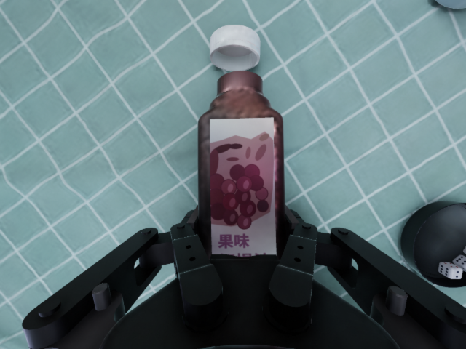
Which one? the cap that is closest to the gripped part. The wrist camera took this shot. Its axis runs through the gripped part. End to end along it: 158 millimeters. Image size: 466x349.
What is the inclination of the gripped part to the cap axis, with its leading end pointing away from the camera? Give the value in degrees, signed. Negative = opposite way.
+9
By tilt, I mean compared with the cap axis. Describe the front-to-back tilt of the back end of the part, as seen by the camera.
Leaning toward the camera
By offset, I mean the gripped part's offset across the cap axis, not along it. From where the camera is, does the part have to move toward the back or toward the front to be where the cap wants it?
back
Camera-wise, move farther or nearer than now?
Farther
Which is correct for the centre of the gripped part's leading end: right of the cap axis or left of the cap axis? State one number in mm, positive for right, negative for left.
+4.5
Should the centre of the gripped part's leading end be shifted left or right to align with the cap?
left
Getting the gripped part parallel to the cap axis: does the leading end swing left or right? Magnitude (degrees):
3° right
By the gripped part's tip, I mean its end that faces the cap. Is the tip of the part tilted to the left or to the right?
The tip is tilted to the left.
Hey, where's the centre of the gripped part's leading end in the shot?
(239, 84)
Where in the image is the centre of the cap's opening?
(234, 59)
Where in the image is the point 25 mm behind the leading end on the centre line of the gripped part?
(240, 115)
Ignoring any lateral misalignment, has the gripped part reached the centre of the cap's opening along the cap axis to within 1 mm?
no
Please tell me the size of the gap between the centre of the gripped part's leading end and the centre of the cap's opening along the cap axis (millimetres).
22.2
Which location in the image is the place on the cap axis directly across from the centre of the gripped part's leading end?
(233, 88)
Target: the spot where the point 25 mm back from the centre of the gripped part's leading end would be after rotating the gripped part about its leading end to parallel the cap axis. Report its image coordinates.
(238, 117)
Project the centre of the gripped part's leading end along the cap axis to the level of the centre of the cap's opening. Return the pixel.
(240, 54)
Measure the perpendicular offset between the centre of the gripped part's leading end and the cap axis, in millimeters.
9.3
